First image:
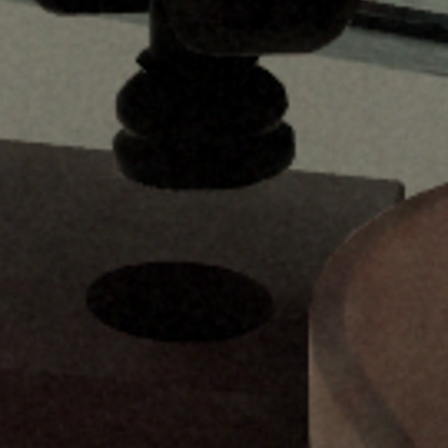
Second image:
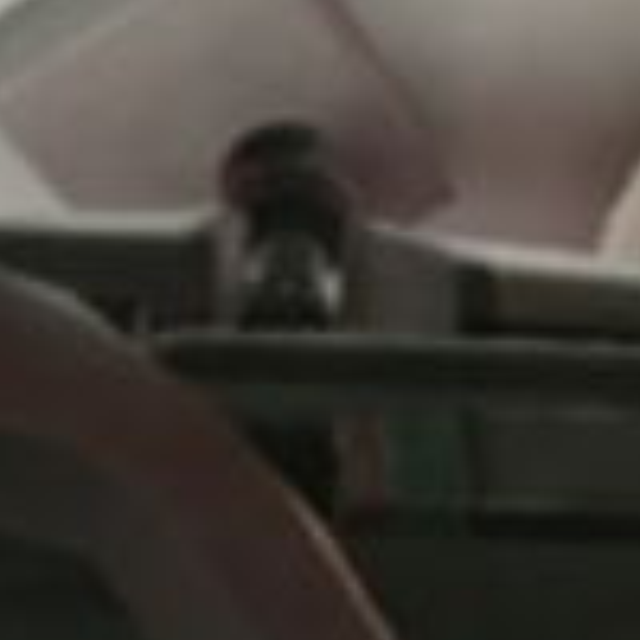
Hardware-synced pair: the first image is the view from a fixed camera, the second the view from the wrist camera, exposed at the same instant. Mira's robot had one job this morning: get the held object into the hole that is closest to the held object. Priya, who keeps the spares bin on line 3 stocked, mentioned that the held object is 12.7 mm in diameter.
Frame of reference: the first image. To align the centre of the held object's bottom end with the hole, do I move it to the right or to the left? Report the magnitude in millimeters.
Left, 1.3 mm
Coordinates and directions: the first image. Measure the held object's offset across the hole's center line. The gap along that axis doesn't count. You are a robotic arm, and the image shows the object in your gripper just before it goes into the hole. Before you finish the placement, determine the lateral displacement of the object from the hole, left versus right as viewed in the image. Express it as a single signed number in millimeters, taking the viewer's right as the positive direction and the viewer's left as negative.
+1.3 mm
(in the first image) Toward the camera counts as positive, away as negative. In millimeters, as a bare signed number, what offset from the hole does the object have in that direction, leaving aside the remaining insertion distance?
-1.5
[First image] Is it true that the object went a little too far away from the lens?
Yes
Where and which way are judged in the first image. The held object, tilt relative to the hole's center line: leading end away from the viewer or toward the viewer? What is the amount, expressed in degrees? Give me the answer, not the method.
Toward, 5°
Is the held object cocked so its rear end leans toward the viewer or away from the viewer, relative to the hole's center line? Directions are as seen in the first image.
Away
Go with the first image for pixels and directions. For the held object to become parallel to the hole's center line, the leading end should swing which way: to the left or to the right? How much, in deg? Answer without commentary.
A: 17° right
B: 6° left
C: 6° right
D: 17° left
B
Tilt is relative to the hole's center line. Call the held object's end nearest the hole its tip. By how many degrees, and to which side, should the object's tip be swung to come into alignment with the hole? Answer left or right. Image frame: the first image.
6 degrees, left
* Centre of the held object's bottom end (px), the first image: [205, 165]
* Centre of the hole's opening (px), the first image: [180, 301]
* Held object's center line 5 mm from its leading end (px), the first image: [201, 96]
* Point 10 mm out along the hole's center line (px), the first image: [185, 171]
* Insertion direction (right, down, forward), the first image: [-0.08, 0.87, 0.49]
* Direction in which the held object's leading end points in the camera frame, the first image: [0.02, 0.91, 0.41]
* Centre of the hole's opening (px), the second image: [282, 178]
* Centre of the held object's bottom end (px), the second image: [292, 212]
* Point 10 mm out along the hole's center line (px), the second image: [292, 230]
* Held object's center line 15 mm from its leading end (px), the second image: [287, 298]
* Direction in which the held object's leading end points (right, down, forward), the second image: [0.04, -0.51, 0.86]
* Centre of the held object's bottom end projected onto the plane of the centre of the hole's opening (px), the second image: [282, 161]
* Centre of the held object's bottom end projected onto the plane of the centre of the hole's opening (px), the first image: [199, 293]
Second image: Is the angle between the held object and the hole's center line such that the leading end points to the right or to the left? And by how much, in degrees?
Right, 8°
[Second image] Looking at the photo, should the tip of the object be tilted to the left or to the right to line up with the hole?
To the left.
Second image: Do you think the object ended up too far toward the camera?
Yes
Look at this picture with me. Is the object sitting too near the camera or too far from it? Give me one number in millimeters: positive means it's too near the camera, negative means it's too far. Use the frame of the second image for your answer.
+2.0 mm
